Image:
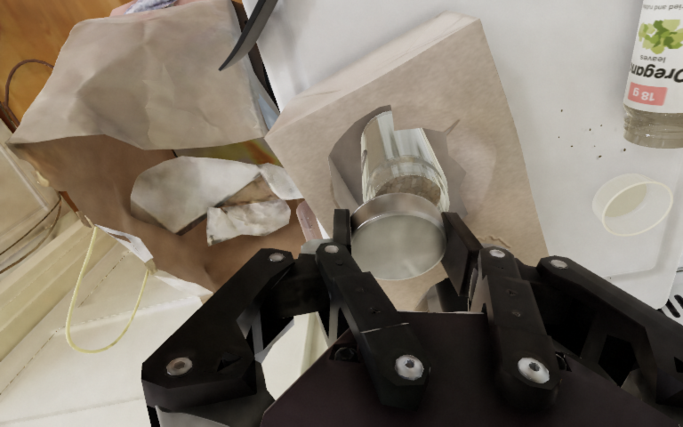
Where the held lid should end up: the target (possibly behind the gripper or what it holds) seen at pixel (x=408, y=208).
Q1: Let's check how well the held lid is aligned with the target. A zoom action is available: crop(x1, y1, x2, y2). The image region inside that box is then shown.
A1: crop(280, 110, 460, 290)
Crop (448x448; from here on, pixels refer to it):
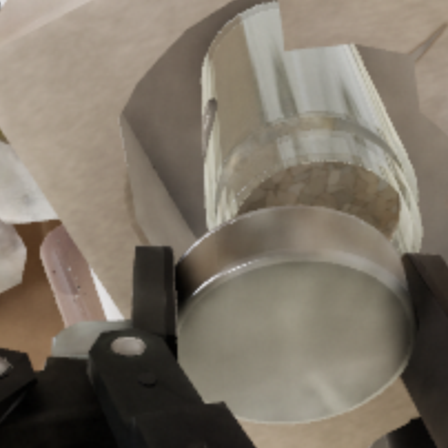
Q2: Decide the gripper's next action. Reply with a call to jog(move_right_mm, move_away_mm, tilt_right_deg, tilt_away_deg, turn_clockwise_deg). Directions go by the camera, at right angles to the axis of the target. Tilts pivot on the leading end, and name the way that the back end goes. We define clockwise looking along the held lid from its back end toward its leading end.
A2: jog(8.5, -4.4, 0, -9, 0)
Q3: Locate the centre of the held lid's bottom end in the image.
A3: (284, 297)
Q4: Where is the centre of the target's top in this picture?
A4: (319, 244)
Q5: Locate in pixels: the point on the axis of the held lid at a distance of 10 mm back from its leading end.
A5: (290, 336)
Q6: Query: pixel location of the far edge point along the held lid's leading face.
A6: (301, 374)
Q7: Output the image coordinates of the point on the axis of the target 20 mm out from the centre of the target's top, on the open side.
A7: (334, 303)
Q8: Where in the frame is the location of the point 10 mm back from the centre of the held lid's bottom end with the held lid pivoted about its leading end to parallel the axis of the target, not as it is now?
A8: (289, 329)
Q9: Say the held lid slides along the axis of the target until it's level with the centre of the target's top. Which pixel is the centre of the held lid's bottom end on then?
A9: (280, 271)
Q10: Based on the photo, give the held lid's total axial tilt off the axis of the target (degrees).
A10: 9.3
